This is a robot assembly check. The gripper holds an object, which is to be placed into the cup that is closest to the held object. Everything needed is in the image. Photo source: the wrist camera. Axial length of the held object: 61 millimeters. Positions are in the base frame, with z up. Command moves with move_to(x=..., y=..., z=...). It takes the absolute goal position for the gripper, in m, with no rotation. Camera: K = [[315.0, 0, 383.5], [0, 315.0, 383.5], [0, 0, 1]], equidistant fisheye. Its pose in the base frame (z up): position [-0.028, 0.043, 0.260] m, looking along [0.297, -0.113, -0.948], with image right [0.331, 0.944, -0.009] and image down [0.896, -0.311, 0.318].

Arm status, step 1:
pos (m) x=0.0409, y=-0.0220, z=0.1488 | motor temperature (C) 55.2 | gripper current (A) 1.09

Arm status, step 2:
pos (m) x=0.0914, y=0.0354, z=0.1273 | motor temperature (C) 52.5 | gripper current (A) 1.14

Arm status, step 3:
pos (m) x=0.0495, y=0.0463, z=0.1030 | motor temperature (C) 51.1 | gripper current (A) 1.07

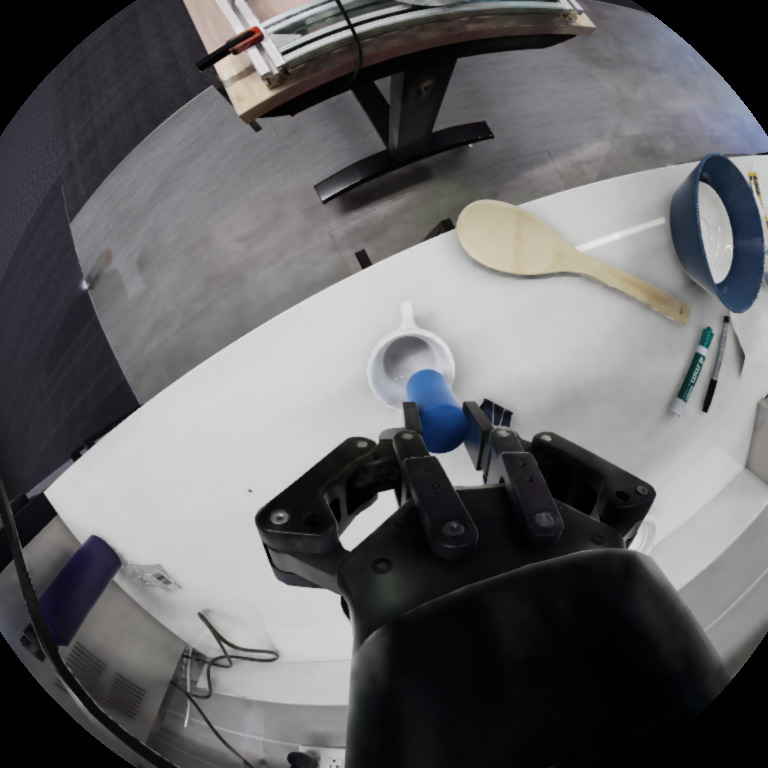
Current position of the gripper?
x=0.0495, y=0.0463, z=0.1030
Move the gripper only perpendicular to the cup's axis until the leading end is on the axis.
move_to(x=0.0377, y=0.0398, z=0.1030)
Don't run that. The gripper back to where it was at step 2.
move_to(x=0.0914, y=0.0354, z=0.1273)
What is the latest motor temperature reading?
51.1 C
